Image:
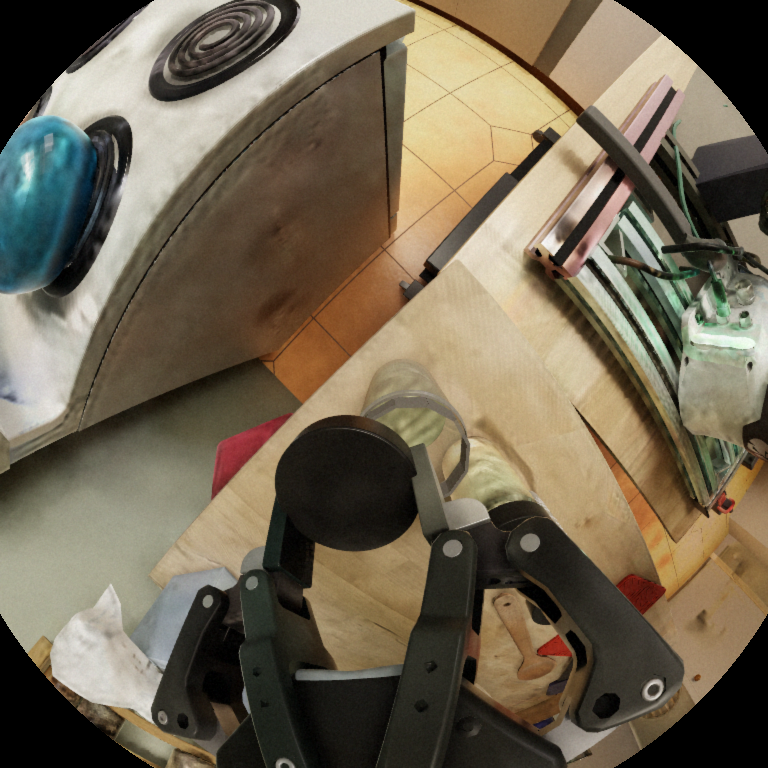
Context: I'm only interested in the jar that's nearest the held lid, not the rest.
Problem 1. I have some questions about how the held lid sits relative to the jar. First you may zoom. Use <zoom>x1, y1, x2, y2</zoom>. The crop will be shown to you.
<zoom>140, 240, 560, 660</zoom>
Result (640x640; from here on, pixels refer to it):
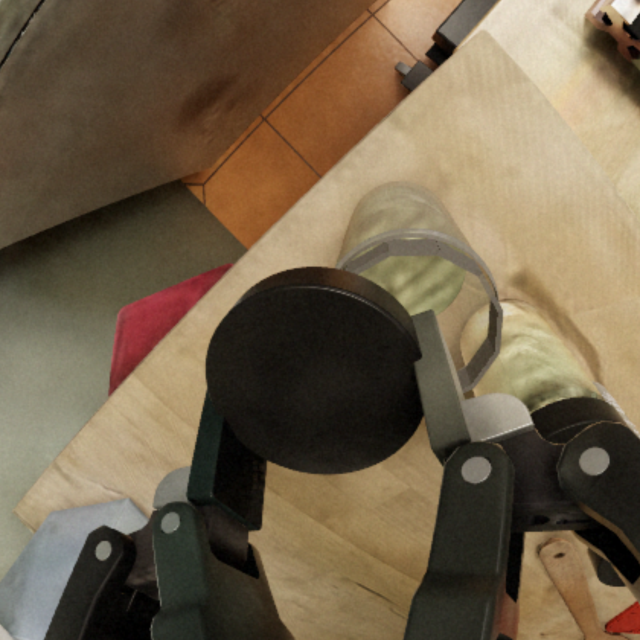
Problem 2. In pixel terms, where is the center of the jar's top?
[414, 336]
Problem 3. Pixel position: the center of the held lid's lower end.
[320, 365]
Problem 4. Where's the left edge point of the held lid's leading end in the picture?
[221, 352]
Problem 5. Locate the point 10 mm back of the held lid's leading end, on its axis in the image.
[314, 386]
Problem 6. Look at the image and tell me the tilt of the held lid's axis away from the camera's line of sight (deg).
30
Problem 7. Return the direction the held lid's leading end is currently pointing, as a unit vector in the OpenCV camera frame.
[0.04, -0.20, 0.98]
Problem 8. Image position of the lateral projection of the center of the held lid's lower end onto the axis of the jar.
[414, 340]
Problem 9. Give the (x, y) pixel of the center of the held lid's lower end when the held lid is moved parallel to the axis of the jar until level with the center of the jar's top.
[321, 360]
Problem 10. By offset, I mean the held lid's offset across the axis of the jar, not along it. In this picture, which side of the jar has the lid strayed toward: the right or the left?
It has strayed toward the left.
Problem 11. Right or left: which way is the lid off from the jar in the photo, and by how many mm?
Left, 21.9 mm
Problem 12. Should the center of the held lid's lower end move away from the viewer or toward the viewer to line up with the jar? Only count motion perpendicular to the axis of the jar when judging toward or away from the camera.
Toward
